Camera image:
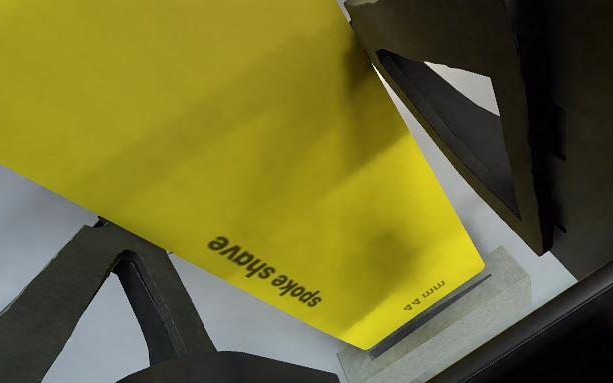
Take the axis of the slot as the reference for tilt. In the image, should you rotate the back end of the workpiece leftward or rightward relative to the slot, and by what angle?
Rightward, 6°

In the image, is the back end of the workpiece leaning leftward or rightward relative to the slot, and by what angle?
Leftward, 6°

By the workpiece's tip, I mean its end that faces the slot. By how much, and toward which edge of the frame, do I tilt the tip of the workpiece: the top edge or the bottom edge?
2° toward the top edge
